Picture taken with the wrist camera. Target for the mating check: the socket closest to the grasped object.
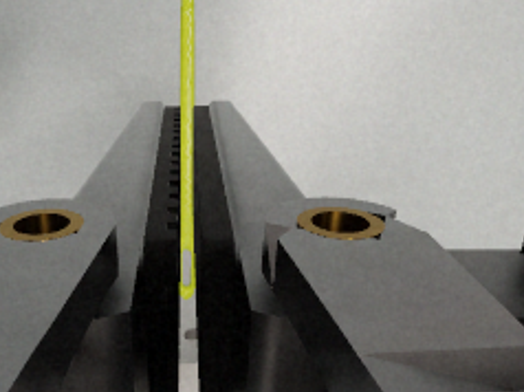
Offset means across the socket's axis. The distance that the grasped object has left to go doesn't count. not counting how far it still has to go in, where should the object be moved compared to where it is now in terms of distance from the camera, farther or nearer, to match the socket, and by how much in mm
nearer, 4.0 mm
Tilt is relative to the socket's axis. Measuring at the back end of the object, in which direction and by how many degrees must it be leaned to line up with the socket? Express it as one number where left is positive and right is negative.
+6°
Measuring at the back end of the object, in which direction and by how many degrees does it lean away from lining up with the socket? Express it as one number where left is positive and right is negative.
-6°
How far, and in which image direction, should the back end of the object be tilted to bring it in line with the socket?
6° to the left
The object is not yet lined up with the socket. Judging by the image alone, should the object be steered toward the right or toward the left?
Toward the right
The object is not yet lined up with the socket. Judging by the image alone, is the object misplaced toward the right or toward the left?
Toward the left
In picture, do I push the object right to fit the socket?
Yes
